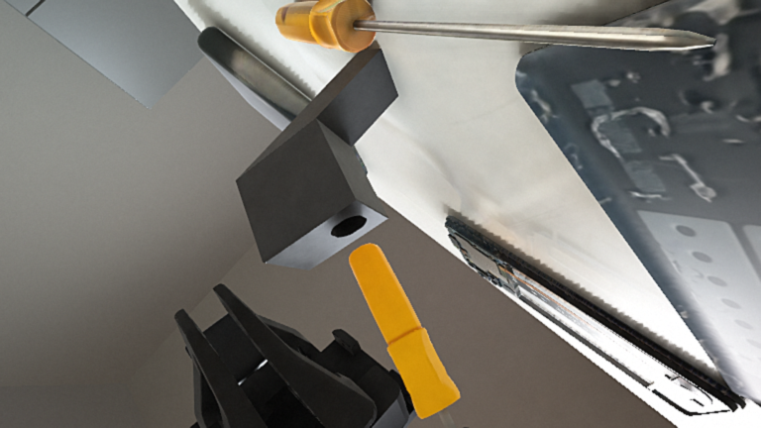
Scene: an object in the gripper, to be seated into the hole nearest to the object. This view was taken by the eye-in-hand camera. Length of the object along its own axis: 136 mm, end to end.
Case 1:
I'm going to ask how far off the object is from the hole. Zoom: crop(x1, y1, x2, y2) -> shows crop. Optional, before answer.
crop(270, 170, 450, 350)
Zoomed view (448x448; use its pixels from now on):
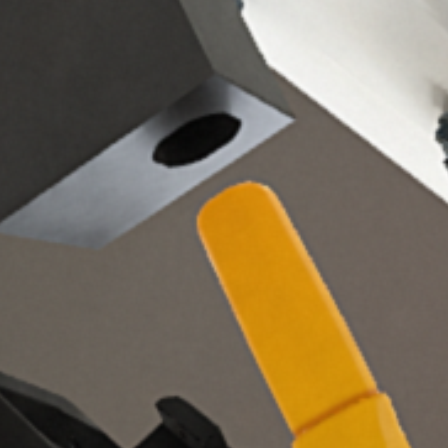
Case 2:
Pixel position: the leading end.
(229,198)
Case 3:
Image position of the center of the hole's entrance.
(197,140)
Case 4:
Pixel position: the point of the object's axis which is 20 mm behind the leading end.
(297,334)
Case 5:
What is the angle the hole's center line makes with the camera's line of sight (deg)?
65
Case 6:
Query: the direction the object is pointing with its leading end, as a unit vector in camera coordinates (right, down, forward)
[-0.44, -0.80, 0.40]
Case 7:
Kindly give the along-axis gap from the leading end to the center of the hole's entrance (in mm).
7.4
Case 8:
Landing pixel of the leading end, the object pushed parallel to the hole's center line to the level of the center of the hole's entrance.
(207,151)
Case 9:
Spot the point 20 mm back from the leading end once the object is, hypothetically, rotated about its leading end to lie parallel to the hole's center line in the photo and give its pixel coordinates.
(293,336)
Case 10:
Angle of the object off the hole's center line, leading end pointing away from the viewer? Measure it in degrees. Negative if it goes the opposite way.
0
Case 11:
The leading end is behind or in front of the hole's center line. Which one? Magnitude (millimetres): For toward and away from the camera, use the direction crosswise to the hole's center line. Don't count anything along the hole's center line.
4.7 mm behind
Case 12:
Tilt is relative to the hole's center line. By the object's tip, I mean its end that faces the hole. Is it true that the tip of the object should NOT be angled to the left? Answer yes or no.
yes
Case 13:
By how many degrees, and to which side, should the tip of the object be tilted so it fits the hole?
2° to the right
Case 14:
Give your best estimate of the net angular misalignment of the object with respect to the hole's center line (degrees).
2
